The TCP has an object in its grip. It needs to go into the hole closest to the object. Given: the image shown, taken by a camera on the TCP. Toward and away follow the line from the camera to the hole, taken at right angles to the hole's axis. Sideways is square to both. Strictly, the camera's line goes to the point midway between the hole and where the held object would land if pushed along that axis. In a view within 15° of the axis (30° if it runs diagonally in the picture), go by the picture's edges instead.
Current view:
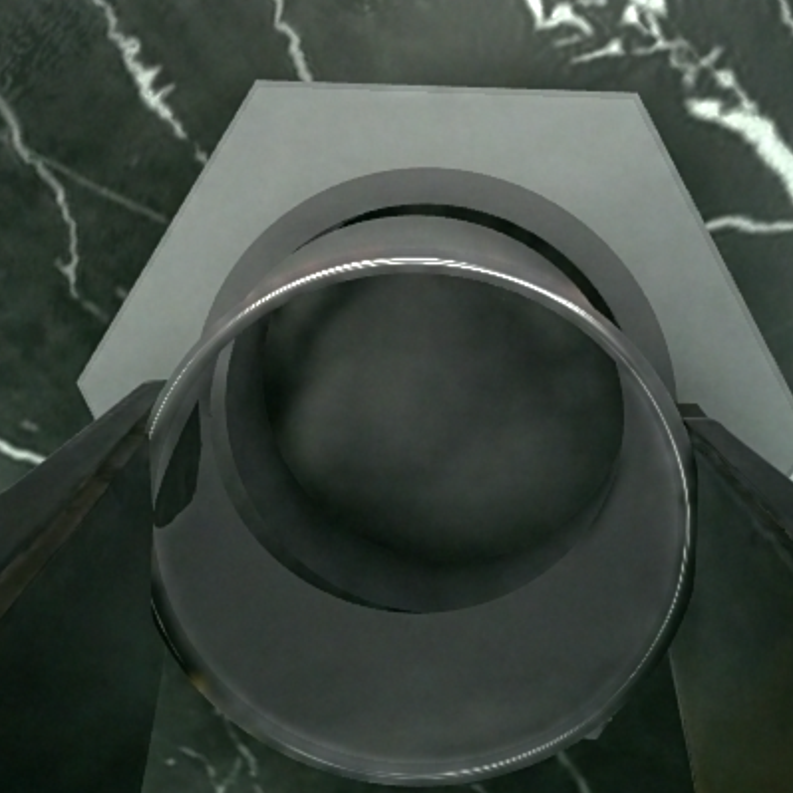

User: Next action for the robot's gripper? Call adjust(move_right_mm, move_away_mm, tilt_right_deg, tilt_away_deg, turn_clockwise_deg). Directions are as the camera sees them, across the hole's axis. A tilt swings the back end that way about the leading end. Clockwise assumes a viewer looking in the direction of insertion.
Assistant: adjust(0.7, 0.1, -9, -2, 0)

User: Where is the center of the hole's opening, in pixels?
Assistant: (426, 411)

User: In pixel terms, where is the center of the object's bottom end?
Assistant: (415, 422)

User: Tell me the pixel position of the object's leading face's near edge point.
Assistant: (513, 238)

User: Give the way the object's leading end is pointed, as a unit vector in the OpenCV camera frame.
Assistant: [0.05, -0.19, 0.98]

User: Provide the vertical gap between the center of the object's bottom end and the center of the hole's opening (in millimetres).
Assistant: 7.9 mm

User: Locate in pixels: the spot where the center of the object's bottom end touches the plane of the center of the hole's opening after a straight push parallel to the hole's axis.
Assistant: (422, 409)

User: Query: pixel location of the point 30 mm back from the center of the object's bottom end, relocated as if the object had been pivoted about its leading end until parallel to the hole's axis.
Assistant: (379, 488)
